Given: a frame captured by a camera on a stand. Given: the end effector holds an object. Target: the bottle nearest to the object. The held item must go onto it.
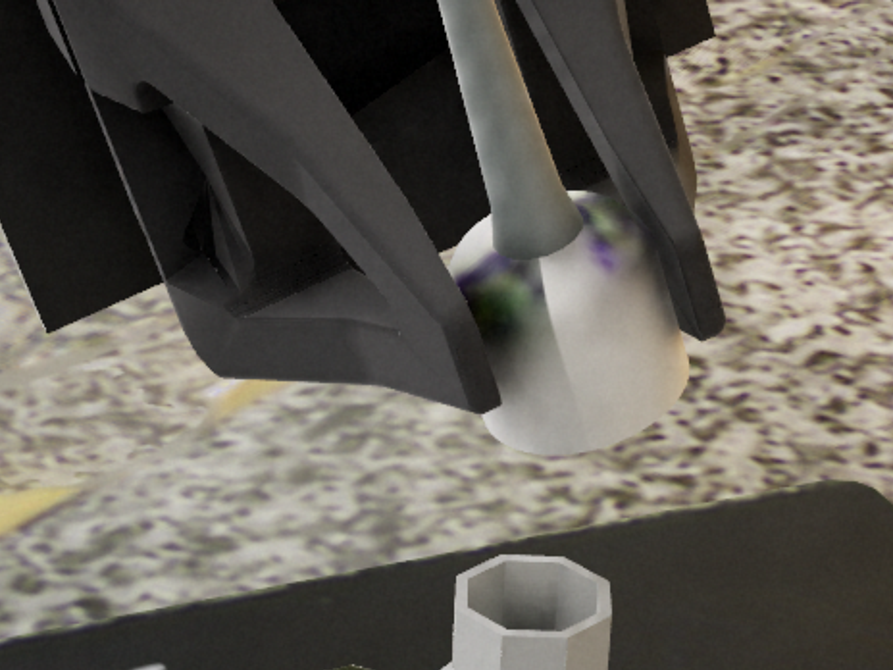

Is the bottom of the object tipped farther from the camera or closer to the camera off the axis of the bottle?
Farther
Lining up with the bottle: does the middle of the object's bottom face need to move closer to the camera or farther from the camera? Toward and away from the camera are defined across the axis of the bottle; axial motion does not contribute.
Closer
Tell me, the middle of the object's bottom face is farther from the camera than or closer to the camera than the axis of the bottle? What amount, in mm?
Farther, 2.3 mm
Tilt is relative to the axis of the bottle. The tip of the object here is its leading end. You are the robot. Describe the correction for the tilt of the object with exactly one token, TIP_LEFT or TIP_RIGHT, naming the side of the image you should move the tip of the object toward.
TIP_LEFT
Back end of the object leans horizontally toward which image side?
Left
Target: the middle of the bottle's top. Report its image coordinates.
(533, 594)
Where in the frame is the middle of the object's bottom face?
(585, 388)
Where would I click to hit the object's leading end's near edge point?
(586, 451)
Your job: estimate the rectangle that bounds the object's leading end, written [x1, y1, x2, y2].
[483, 324, 689, 455]
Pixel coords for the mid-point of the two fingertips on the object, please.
(589, 328)
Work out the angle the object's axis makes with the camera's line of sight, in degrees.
56 degrees
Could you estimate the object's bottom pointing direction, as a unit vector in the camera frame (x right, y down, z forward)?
[0.25, 0.78, 0.58]
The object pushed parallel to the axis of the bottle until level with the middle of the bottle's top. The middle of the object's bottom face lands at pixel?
(572, 587)
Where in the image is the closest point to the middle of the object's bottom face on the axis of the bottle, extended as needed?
(545, 395)
